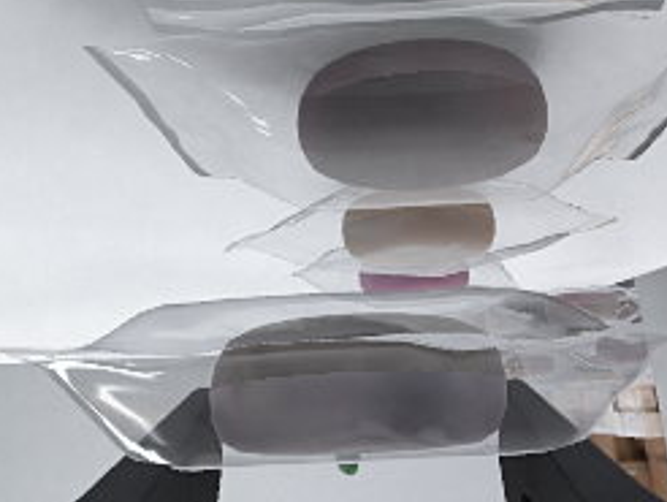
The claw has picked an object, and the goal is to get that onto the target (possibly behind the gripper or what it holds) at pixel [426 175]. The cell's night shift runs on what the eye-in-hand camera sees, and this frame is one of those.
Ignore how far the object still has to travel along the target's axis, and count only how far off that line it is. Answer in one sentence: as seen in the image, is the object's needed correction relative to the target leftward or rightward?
Its needed correction is rightward.

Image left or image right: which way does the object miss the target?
Image left

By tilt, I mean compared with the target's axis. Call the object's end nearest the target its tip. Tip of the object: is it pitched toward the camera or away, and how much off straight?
Away, 4°
